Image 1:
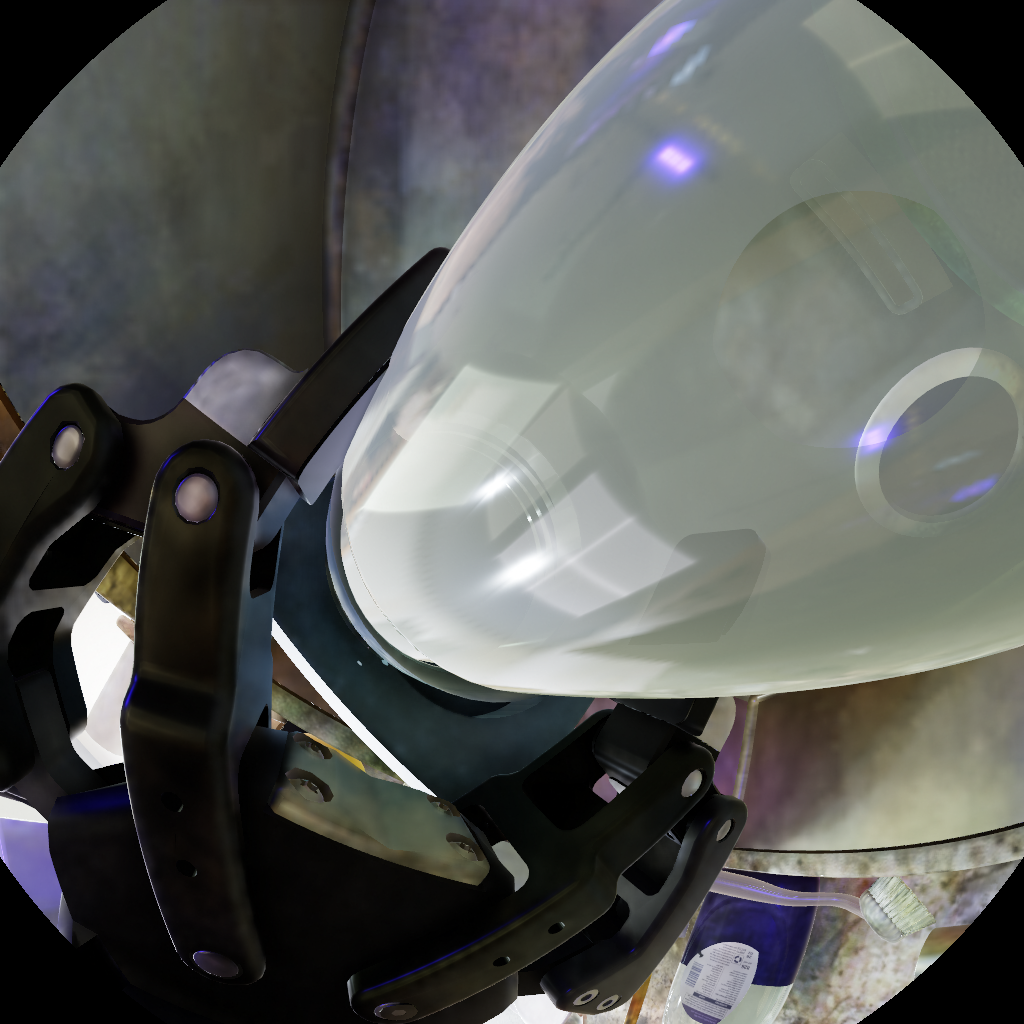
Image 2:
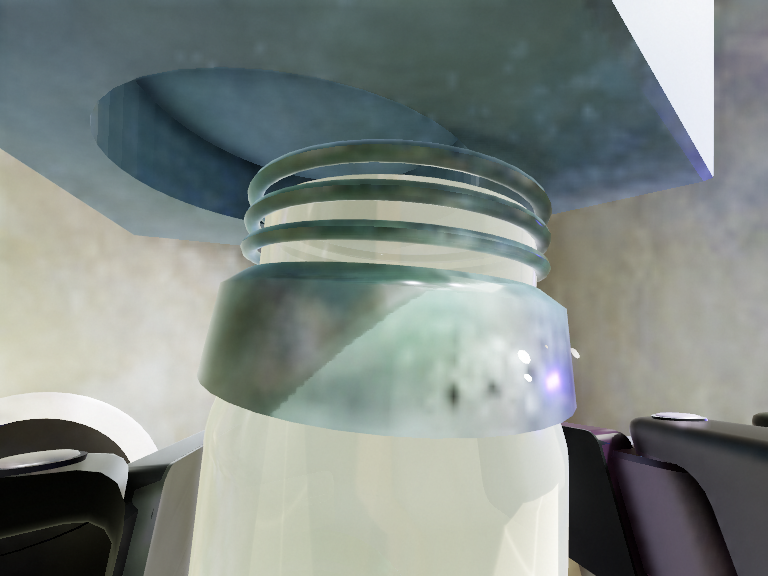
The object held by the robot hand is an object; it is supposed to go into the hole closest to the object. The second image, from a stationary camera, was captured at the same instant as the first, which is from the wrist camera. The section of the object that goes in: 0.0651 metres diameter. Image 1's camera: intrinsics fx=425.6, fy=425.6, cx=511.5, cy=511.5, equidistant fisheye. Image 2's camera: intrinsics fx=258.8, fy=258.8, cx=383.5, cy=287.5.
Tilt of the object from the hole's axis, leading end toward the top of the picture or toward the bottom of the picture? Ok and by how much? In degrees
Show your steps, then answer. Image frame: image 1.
Leading end at (441, 559)
50 mm back along its center line: (560, 496)
If it were straight, that would be at (549, 469)
The difference has a component of 23.3 px toward the bottom of the picture
At about 5.04 px/mm, that's 23.3 / 5.04 = 4.6 mm
Its tail end leans asin(4.6 / 50) = 5° that way, so its leading end points toward the top of the picture
Answer: 5 degrees up
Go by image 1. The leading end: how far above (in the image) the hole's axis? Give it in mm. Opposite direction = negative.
8.0
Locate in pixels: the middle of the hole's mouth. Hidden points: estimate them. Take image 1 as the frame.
(488, 600)
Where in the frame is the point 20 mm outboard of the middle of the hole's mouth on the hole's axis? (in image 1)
(525, 581)
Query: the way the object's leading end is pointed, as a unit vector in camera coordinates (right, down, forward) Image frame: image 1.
[-0.53, 0.30, 0.79]
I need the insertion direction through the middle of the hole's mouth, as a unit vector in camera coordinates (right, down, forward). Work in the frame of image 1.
[-0.50, 0.40, 0.77]
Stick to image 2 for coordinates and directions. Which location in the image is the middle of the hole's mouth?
(318, 197)
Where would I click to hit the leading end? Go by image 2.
(395, 224)
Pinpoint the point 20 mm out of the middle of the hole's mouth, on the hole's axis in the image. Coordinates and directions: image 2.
(316, 289)
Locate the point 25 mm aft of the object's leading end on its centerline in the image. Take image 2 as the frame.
(387, 330)
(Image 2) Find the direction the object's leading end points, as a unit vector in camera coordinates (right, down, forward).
[0.08, -0.99, 0.10]
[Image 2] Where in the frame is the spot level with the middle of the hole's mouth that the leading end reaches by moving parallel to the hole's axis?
(395, 206)
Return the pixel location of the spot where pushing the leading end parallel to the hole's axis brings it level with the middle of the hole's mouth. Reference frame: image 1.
(436, 563)
